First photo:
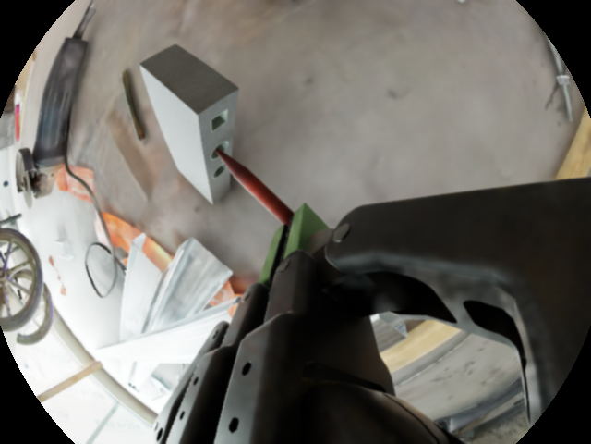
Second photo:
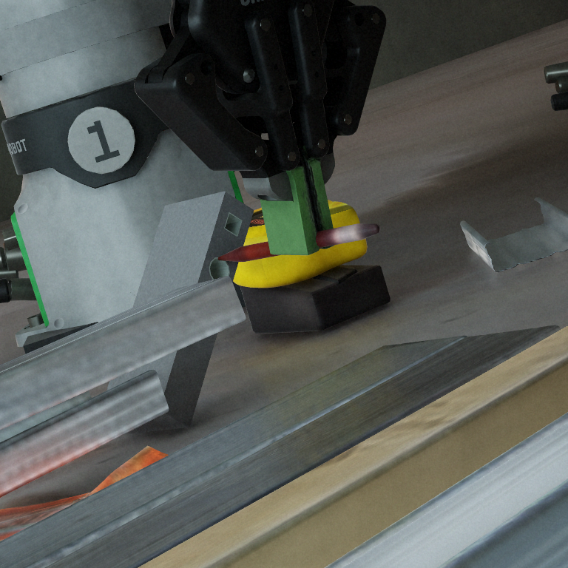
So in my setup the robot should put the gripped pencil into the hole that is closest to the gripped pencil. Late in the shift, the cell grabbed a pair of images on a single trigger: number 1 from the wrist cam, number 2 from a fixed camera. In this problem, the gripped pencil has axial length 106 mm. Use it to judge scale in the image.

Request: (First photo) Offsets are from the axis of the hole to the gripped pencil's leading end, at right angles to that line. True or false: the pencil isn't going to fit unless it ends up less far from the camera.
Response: False
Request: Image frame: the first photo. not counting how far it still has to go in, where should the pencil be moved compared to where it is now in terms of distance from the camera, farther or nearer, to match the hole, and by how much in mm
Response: farther, 5.2 mm
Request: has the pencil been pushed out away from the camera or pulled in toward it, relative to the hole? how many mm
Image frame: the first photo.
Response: pulled in toward the camera, 5.2 mm
